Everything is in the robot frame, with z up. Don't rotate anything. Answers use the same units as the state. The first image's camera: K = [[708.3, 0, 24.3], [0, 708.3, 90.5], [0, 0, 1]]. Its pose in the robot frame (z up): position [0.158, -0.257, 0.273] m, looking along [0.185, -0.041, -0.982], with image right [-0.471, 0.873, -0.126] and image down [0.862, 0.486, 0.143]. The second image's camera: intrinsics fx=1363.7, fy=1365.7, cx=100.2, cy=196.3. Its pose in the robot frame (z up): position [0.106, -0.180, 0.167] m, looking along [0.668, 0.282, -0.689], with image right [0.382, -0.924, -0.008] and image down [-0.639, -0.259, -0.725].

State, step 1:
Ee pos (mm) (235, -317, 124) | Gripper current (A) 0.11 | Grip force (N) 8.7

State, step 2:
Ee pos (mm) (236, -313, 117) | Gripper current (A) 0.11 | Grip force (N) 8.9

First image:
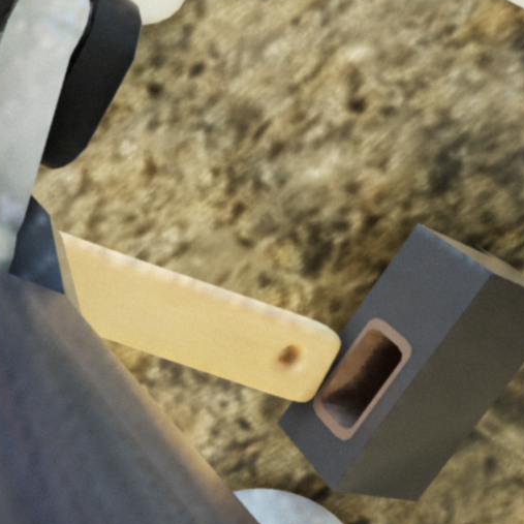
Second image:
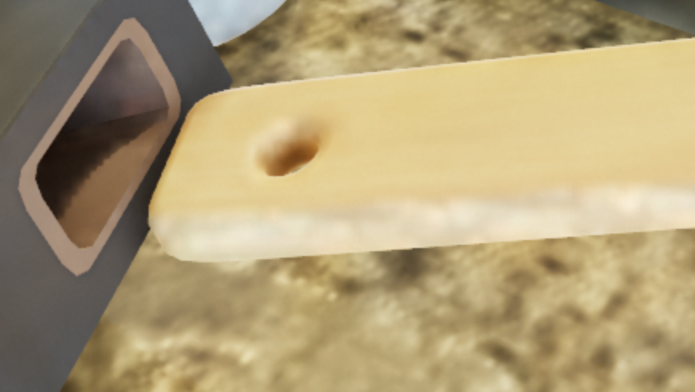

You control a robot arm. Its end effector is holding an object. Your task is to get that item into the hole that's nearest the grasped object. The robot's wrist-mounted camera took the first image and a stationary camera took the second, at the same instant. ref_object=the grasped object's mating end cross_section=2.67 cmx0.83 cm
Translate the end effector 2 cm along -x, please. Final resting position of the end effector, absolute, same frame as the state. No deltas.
(216, -313, 117)
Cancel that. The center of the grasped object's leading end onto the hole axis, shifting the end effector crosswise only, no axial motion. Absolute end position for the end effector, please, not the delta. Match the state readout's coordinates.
(230, -307, 127)
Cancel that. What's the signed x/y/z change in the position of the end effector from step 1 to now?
(1, 4, -7)
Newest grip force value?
8.9 N
